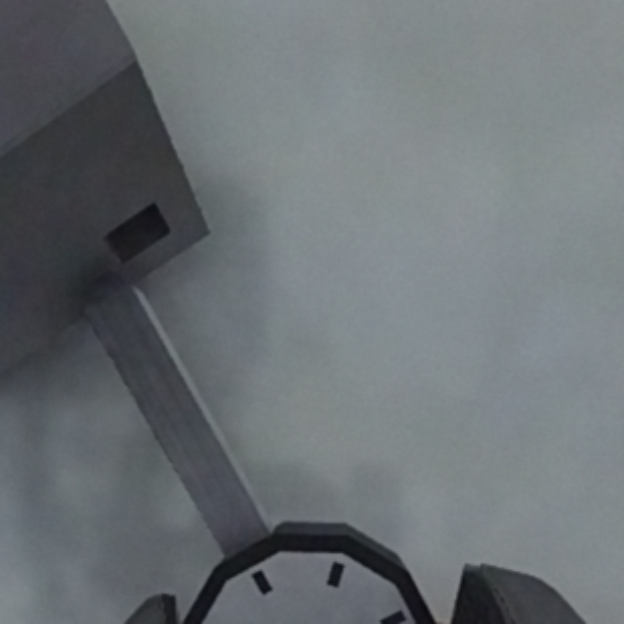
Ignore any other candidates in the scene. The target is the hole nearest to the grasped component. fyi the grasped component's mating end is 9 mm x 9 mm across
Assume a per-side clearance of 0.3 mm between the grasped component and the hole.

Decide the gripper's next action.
Tilt the grasped component's tail end 8 deg closer to the camera, pivoting on its leading end. Twist it 3 deg clockwise, as seen from its tail end. Move the grasped component 9 mm right and 5 mm closer to the camera. Then push it straight in.
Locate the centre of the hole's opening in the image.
(137, 234)
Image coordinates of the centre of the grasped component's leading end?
(102, 281)
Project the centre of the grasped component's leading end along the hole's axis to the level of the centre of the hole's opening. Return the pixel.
(100, 278)
